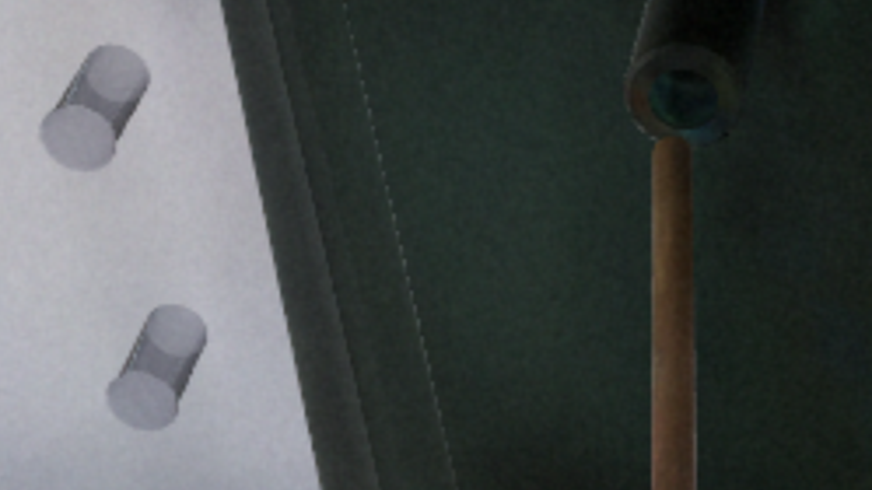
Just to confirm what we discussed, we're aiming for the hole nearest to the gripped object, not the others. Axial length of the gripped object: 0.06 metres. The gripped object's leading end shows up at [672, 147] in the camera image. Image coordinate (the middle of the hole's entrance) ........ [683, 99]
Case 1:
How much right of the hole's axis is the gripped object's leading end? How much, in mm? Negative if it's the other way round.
0.1

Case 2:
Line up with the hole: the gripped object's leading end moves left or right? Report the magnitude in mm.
left, 0.1 mm

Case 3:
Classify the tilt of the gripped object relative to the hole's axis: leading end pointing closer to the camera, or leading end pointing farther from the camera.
closer
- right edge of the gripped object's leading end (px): [692, 149]
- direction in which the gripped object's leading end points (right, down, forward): [0.00, -0.73, 0.69]
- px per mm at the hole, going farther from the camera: 13.1
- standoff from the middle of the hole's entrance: 6.1 mm
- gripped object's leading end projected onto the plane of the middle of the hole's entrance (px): [684, 98]
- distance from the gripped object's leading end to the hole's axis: 0.1 mm
